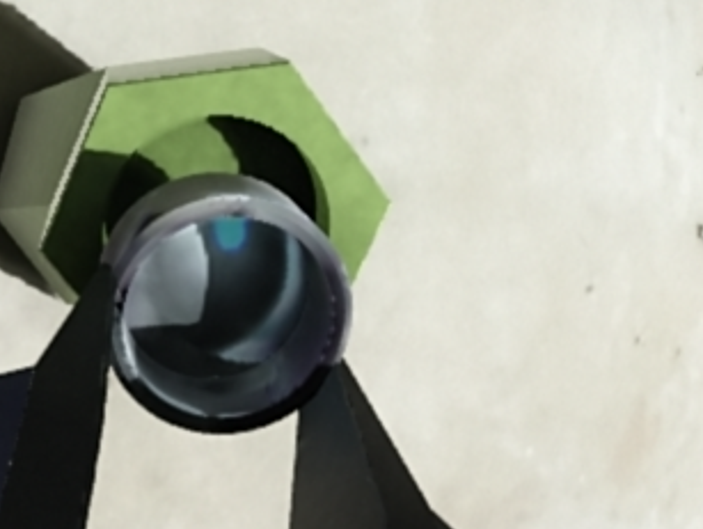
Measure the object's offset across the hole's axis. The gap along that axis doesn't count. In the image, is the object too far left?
Yes
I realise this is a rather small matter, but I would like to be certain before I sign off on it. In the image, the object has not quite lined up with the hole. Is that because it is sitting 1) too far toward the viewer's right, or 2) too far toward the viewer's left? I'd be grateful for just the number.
2
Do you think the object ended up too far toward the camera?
No
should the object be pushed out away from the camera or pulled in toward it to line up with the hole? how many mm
pulled in toward the camera, 5.4 mm
